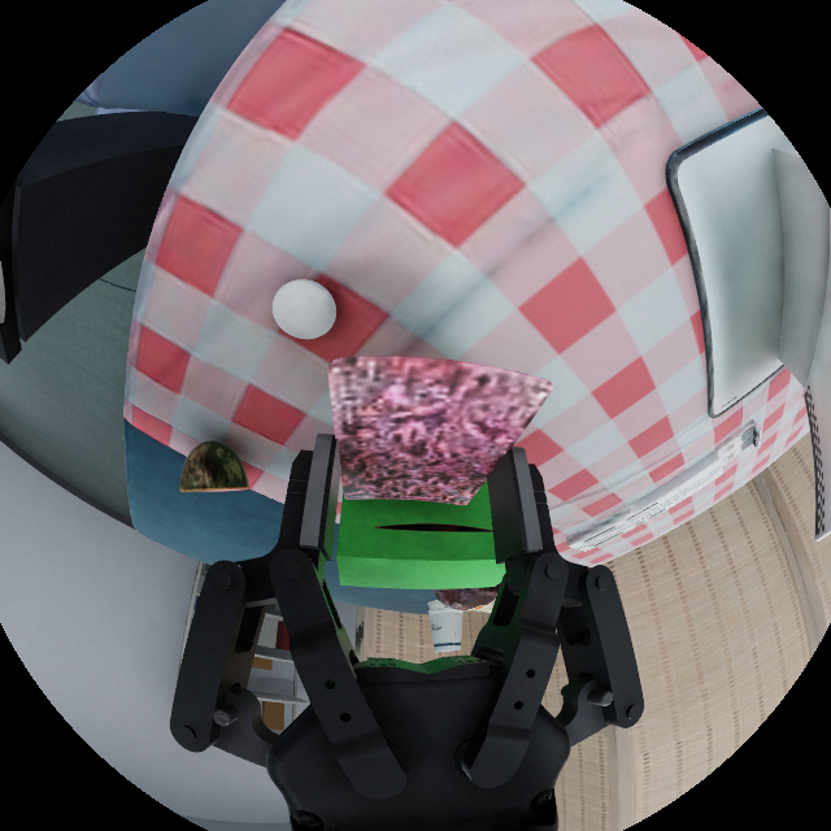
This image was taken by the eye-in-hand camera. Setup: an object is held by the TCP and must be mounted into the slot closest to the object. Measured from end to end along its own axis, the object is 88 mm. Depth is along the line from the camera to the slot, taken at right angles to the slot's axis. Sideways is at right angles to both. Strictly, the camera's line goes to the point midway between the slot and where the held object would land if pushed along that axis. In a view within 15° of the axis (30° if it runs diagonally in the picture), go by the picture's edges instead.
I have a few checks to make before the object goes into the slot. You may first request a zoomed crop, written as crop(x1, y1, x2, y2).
crop(290, 250, 660, 620)
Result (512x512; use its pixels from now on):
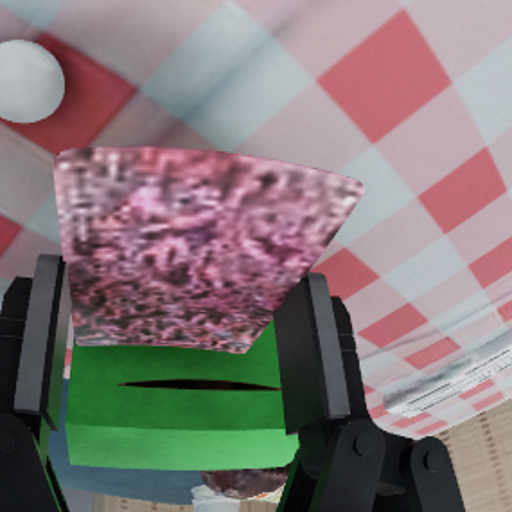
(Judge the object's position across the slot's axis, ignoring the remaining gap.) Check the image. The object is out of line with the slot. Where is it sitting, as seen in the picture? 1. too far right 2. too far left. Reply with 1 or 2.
2
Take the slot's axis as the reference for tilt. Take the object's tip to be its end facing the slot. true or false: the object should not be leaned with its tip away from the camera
true
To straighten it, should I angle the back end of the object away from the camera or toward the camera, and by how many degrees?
Away from the camera, 8 degrees
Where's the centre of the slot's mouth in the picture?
[203, 384]
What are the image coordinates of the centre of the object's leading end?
[161, 348]
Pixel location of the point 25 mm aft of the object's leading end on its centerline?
[171, 317]
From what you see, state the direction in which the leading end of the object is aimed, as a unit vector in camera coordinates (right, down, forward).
[-0.14, 0.59, 0.80]
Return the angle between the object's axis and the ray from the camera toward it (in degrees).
22
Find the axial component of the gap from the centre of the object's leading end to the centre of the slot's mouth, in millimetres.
17.4
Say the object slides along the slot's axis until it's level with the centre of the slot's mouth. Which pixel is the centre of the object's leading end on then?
[154, 370]
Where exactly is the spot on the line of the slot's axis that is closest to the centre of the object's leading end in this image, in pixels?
[215, 363]
